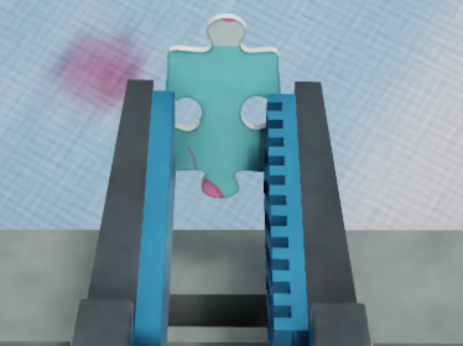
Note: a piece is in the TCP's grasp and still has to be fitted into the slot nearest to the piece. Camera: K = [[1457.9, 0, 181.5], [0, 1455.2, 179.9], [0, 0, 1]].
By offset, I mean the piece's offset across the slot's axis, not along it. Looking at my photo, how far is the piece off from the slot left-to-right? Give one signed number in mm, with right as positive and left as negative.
+0.8 mm

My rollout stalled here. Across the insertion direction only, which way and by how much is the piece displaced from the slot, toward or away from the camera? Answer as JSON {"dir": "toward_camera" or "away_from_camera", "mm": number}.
{"dir": "away_from_camera", "mm": 4.9}

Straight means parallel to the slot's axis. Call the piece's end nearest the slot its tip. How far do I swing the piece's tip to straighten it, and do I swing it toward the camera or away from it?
4.8°, away from the camera

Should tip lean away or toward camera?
away

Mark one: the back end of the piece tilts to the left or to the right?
right
